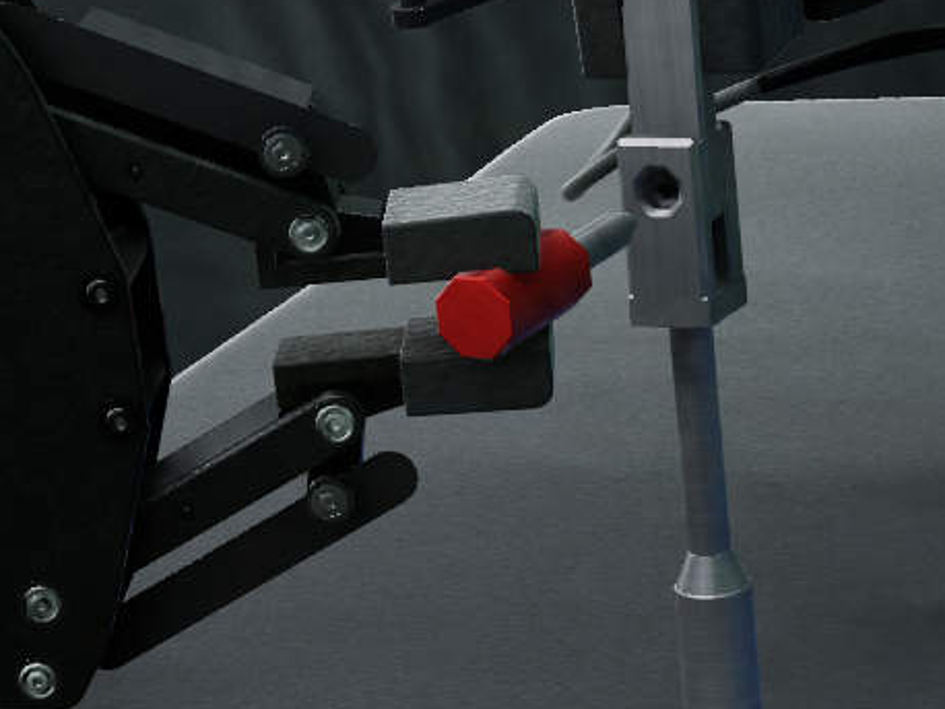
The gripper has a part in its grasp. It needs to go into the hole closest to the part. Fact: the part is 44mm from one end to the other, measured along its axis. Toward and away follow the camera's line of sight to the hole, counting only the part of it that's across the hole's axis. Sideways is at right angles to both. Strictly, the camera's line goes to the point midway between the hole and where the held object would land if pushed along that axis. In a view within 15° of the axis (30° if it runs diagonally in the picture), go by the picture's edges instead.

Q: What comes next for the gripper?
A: Move the part 2 mm up in the image and 3 mm farther from the camera. Then slide it straight in.
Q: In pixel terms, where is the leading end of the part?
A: (628, 222)
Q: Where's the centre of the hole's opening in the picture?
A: (658, 190)
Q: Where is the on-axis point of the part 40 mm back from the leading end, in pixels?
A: (487, 309)
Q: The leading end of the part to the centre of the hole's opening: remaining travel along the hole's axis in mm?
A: 16 mm
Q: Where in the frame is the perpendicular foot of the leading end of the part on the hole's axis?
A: (605, 220)
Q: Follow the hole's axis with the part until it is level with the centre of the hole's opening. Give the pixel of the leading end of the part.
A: (680, 192)
